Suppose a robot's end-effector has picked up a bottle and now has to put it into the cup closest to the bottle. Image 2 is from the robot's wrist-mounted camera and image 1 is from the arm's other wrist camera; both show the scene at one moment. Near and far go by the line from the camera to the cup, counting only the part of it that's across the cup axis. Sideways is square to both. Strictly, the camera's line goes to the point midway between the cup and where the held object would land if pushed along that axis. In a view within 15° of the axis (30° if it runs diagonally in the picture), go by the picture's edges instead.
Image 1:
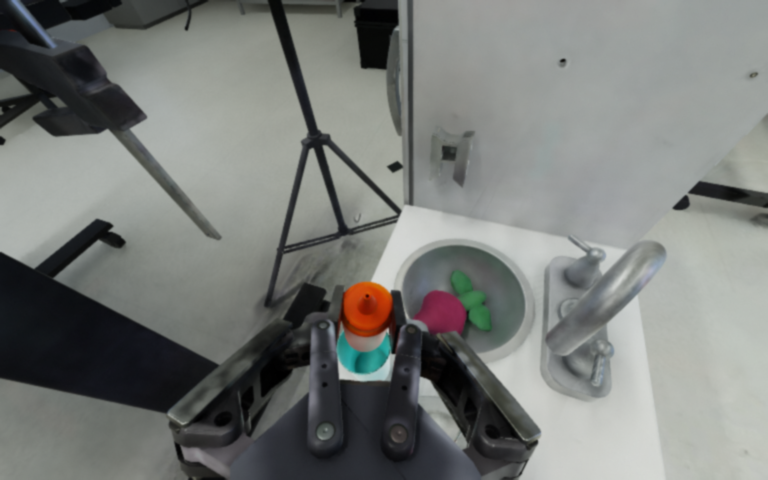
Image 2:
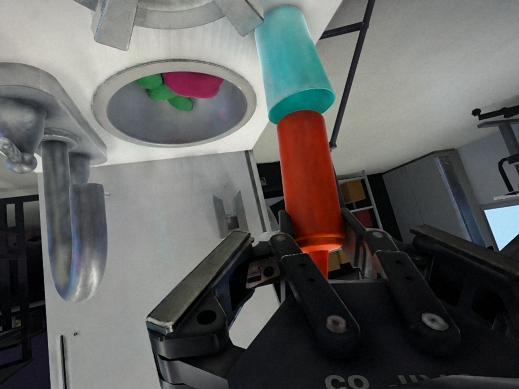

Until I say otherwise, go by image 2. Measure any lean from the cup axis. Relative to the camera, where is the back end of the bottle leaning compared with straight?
Toward the camera
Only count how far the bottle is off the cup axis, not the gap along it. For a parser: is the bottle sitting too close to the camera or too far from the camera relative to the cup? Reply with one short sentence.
It is too far from the camera.
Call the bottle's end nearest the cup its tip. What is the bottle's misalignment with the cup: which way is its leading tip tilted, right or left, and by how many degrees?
Right, 6 degrees
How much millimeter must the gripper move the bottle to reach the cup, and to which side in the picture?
3.8 mm to the right
